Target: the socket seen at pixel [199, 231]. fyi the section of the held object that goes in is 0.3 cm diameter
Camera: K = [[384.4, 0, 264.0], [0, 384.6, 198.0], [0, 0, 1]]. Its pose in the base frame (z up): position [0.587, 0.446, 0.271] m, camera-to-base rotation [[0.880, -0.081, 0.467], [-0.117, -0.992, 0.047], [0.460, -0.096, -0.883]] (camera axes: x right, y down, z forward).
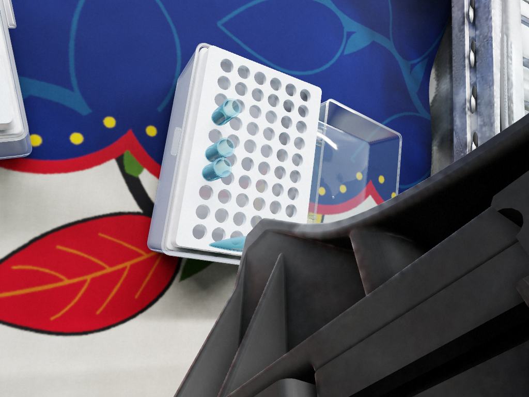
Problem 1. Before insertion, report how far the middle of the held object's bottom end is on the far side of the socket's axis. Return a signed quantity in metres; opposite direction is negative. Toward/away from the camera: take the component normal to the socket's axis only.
0.0043

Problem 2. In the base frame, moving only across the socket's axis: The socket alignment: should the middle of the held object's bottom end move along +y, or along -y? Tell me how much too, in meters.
+y, 0.0072 m

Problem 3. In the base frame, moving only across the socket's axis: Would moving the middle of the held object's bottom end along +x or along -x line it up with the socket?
-x

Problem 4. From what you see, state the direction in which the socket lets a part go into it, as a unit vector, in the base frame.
[0.00, 0.00, -1.00]

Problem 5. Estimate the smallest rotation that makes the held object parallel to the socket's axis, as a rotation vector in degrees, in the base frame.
[1, -1, 0]

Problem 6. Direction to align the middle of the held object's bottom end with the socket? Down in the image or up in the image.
up

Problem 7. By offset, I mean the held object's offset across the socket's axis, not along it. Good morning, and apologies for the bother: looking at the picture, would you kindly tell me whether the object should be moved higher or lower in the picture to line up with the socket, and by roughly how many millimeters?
Higher, by 6.7 mm

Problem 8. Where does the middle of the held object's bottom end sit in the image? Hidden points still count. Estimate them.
x=210, y=244

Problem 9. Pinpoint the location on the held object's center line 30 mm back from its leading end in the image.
x=233, y=244

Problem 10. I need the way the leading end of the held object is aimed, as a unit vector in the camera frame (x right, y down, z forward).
[-0.47, 0.11, 0.88]

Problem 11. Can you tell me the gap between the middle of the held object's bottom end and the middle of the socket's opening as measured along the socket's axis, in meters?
0.0034 m

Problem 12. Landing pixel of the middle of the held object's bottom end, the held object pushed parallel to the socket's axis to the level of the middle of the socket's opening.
x=207, y=244

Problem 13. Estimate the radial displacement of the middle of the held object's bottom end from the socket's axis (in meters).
0.0080 m
